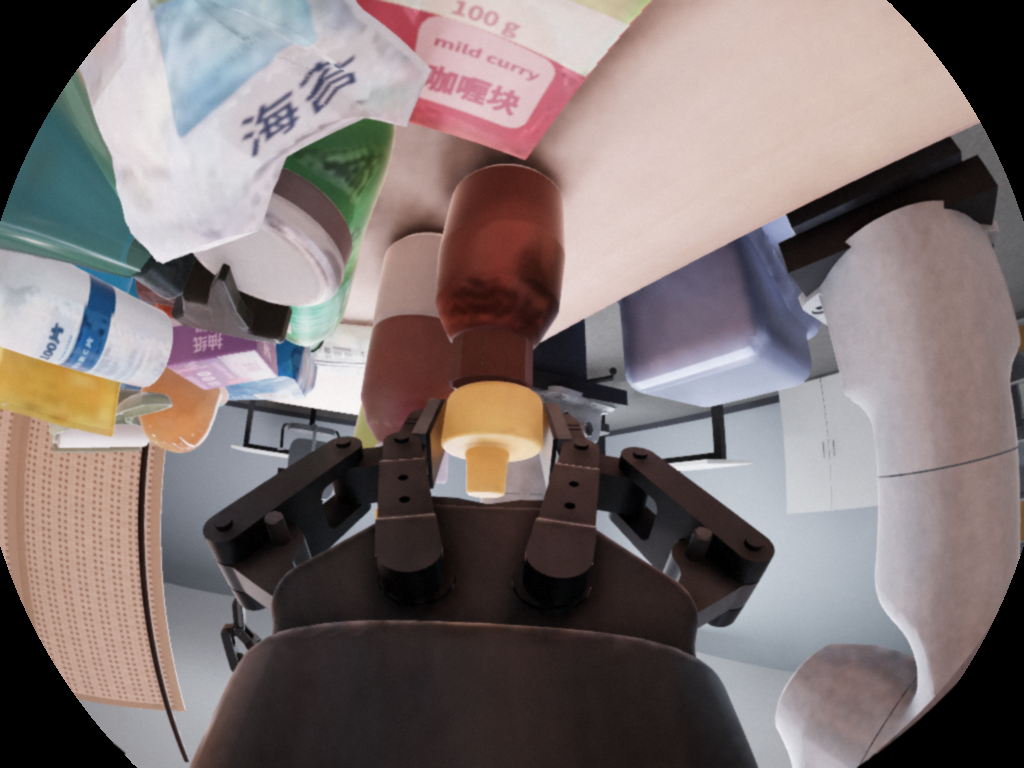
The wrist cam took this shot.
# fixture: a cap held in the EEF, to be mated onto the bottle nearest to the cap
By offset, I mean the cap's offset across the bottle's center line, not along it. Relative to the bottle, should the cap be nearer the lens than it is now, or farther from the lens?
Nearer

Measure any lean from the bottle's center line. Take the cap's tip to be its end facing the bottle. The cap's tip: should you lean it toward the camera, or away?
toward

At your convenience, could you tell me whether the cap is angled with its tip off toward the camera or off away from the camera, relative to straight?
Away

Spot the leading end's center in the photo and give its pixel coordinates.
(495, 401)

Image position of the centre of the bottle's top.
(490, 386)

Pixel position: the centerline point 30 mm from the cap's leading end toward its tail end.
(492, 471)

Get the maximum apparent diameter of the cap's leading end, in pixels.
94 px

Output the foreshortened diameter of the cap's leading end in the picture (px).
40 px

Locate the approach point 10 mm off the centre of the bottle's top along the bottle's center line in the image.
(489, 410)

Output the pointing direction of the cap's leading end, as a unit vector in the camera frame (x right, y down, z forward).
[0.01, -0.89, 0.46]

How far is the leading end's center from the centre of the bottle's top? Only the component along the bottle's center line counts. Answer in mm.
5.7 mm

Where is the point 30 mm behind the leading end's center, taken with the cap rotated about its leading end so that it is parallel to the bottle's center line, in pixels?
(492, 473)

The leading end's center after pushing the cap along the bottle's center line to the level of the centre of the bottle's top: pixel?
(495, 388)
